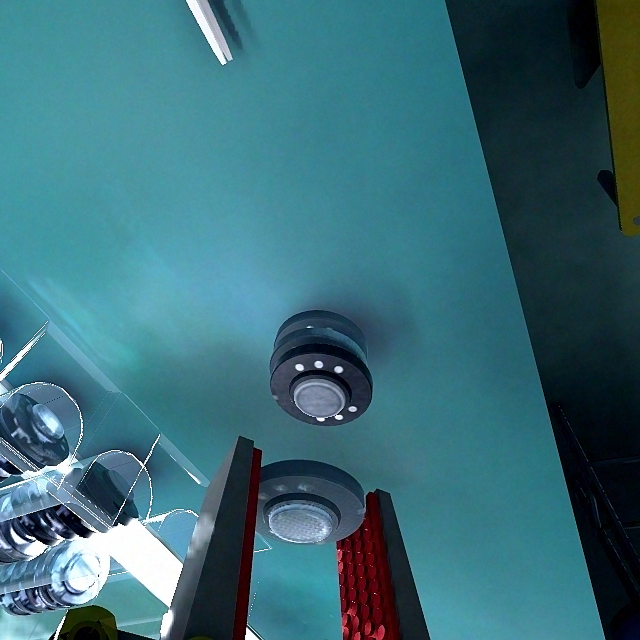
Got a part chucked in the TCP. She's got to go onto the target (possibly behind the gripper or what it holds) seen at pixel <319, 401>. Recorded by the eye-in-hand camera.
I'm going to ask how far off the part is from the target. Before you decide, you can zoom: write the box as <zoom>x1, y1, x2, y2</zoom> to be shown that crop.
<zoom>160, 340, 420, 600</zoom>
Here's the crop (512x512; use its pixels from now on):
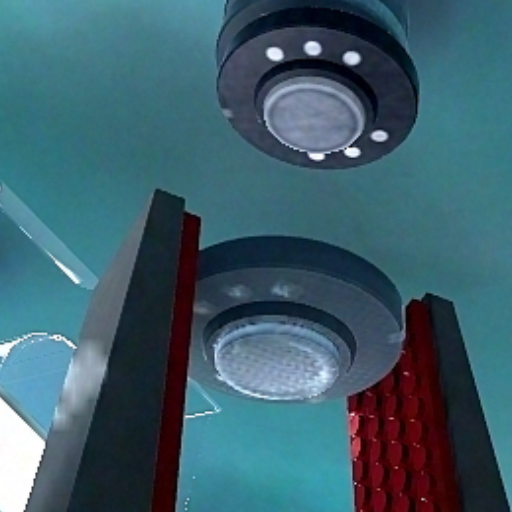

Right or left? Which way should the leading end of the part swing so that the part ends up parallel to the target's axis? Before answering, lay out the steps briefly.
Leading end at (281, 308)
10 mm back along its center line: (277, 371)
If it were straight, that would be at (271, 370)
The difference has a component of 6.0 px right
At about 7.1 px/mm, that's 6.0 / 7.1 = 0.8 mm
Its tail end leans asin(0.8 / 10) = 5° that way, so its leading end points left
So: right

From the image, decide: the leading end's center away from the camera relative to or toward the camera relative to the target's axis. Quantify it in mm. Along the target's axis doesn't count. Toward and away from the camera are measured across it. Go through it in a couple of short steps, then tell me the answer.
Leading end at (281, 308), target at (313, 121)
Gap along the axis ≈ 36.2 mm
Pushed straight on, it lands at (313, 130)
Its miss has a component of 9.8 px away from the camera
Scale that way ≈ 3.95 px/mm
Offset = 9.8 / 3.95 = 2.5 mm
So: 2.5 mm away
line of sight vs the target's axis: 47 deg
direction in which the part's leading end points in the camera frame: [0.04, -0.62, 0.78]
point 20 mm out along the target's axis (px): (297, 211)
